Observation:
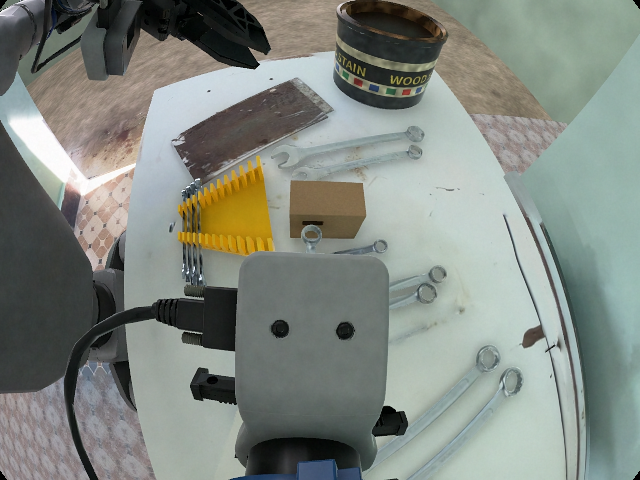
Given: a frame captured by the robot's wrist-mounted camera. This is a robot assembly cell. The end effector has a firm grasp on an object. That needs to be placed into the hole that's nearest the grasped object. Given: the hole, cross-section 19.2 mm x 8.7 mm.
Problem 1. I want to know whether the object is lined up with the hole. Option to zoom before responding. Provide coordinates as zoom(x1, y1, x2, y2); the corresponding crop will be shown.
zoom(270, 180, 370, 280)
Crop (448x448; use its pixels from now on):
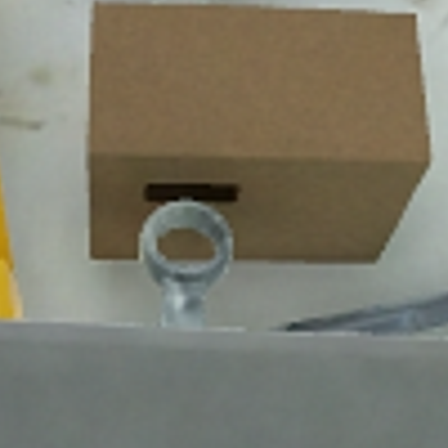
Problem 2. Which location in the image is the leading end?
x=187, y=207
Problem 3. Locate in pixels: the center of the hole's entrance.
x=191, y=193
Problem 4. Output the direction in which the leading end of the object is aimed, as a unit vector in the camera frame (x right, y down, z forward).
[0.03, -0.86, 0.51]
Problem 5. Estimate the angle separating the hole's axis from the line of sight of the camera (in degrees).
65
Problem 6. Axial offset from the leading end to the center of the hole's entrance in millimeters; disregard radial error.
3.1 mm
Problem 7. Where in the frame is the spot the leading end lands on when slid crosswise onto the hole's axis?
x=191, y=207
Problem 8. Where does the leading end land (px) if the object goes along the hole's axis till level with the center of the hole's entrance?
x=187, y=193
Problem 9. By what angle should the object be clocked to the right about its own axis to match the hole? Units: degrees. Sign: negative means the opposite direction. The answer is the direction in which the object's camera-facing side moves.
-1
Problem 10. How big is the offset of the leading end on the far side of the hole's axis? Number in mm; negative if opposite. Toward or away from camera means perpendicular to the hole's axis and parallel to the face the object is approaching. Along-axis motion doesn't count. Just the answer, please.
0.1
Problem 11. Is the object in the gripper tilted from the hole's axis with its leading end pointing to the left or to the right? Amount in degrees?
3 deg right
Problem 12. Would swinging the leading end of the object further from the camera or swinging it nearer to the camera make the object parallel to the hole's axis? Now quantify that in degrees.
8 deg nearer
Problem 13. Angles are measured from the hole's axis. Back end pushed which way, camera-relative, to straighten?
Away from the camera.
